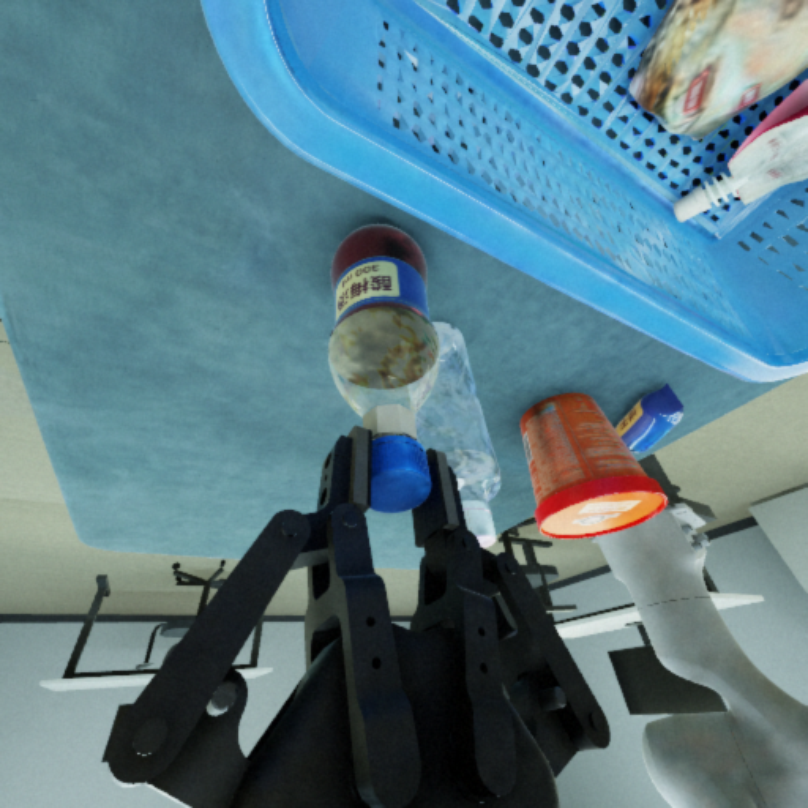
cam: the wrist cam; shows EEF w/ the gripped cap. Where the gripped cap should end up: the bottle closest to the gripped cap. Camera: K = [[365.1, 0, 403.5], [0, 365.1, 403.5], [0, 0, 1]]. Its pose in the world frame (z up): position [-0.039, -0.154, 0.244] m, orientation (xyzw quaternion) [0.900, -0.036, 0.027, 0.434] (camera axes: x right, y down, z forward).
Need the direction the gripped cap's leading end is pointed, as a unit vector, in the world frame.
[-0.04, -0.19, -0.98]
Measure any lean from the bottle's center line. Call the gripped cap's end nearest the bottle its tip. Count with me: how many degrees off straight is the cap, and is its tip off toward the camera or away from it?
11 degrees, away from the camera.
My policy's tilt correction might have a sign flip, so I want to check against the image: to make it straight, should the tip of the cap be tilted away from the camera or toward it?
The tip should be tilted toward the camera.
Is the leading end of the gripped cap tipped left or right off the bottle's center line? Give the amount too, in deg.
left, 2°
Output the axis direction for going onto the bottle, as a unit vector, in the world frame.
[0.00, 0.00, -1.00]
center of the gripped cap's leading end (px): (391, 459)
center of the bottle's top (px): (390, 446)
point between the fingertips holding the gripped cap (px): (392, 462)
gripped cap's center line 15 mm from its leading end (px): (394, 487)
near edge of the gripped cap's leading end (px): (389, 435)
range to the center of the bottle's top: 16.3 cm
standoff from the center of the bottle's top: 5.3 mm
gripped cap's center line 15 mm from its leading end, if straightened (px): (393, 491)
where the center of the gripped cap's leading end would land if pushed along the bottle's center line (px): (390, 449)
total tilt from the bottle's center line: 11°
